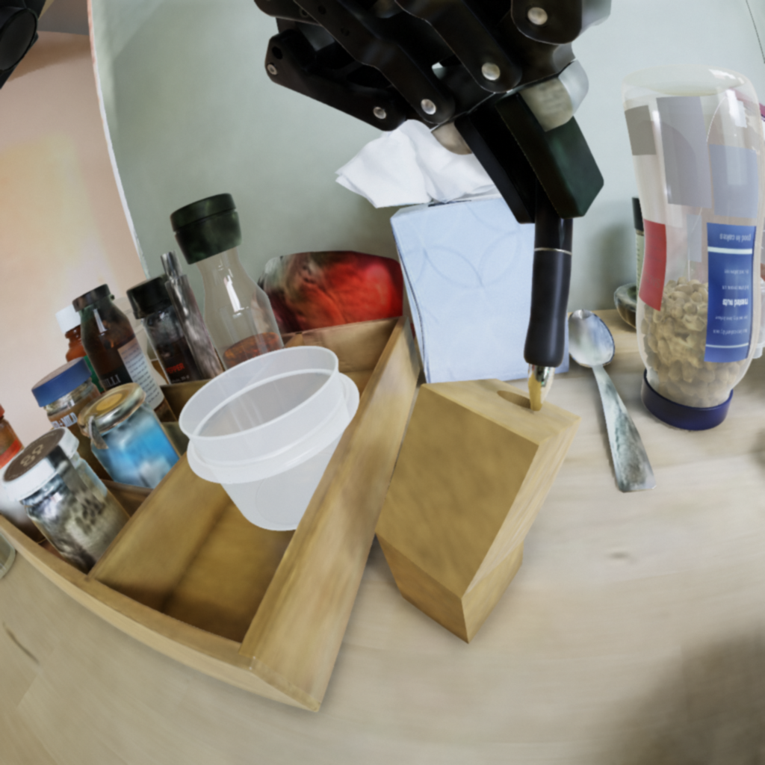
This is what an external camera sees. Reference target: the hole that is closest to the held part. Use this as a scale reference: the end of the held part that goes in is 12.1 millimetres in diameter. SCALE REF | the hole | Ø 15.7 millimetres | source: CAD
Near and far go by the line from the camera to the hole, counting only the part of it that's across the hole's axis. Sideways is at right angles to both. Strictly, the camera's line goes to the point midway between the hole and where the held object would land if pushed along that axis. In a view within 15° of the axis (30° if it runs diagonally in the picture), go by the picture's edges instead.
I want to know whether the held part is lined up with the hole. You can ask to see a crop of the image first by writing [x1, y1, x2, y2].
[420, 290, 670, 540]
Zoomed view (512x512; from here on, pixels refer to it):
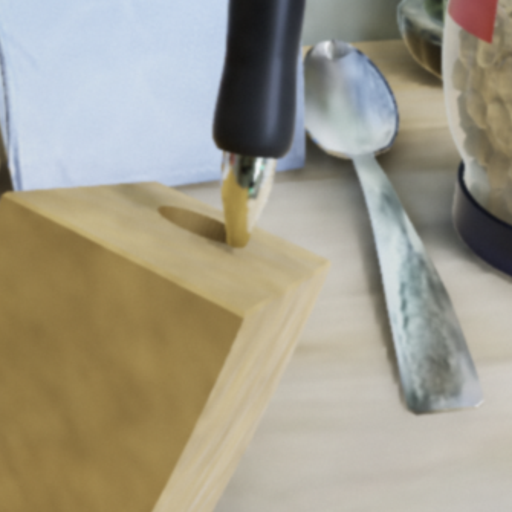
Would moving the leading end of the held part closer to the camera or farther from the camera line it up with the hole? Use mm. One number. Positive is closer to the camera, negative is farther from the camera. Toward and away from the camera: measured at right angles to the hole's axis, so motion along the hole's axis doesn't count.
-10
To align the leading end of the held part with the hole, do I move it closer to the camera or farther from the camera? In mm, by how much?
10 mm farther
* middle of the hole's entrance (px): (202, 224)
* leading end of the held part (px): (236, 245)
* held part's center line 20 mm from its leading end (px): (255, 110)
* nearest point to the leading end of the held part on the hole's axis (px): (205, 218)
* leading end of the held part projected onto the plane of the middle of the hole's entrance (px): (233, 253)
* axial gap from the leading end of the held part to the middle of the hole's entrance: 1 mm
